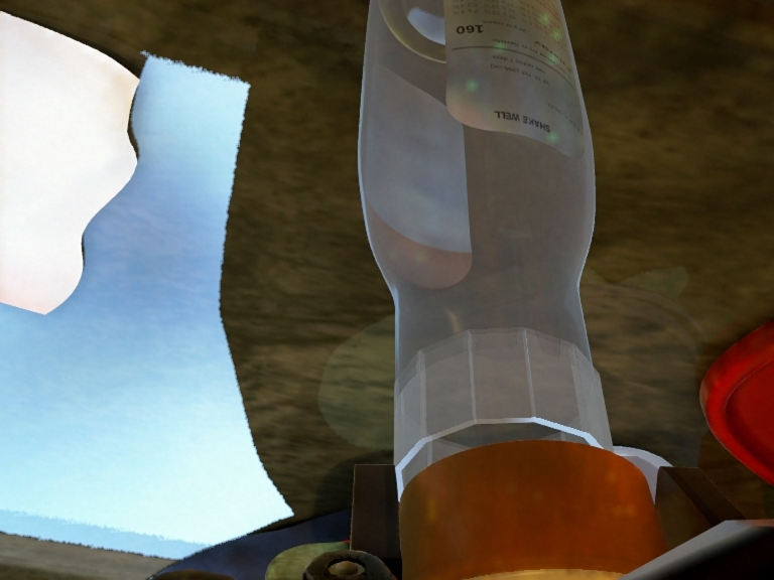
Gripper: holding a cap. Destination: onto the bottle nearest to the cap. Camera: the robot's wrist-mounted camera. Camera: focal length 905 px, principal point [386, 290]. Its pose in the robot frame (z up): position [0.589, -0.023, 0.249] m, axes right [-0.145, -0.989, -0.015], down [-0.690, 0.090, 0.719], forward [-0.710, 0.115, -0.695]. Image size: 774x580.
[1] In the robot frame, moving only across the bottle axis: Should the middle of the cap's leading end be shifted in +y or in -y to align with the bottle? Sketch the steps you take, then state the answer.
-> Move right ≈ -3.0 mm, along [0.00, -1.00, 0.00]
Move away from the camera ≈ -1.8 mm, along [-1.00, 0.00, 0.00]
y: -3.0 × -1.0 + -1.8 × 0.0 = 3.0 mm
=> +y

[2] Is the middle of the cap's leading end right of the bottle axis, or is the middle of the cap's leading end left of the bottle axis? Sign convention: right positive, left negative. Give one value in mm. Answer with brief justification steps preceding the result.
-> Leading end at [522, 502], bottle at [504, 481]
Gap along the axis ≈ 3.5 mm
Pushed straight on, it lands at [521, 485]
Its miss has a component of 16.4 px right
Scale that way ≈ 5.46 px/mm
Offset = 16.4 / 5.46 = 3.0 mm
=> 3.0

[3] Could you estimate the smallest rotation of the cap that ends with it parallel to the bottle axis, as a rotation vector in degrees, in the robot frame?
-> [-1, 4, 0]

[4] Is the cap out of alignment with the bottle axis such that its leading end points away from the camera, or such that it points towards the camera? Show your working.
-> If it were straight, the cap would be seen about 59° from end-on
It's seen about 64° from end-on
Its rear end leans 64 - 59 = 5° away from the camera, so its leading end points towards the camera
=> Towards

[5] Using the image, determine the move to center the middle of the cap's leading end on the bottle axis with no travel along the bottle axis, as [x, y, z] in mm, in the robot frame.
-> [1.8, 3.0, 0.0]

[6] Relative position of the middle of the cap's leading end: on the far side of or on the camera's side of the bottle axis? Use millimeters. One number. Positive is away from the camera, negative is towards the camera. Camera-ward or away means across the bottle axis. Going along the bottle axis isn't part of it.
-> 1.8

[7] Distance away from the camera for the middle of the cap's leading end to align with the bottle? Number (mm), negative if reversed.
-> -1.8

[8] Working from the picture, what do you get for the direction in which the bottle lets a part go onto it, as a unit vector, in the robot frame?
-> [0.00, 0.00, -1.00]
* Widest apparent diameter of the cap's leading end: 249 px
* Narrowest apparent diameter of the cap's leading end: 114 px
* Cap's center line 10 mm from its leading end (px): [528, 554]
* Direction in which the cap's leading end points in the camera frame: [-0.01, -0.77, 0.64]
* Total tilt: 4°
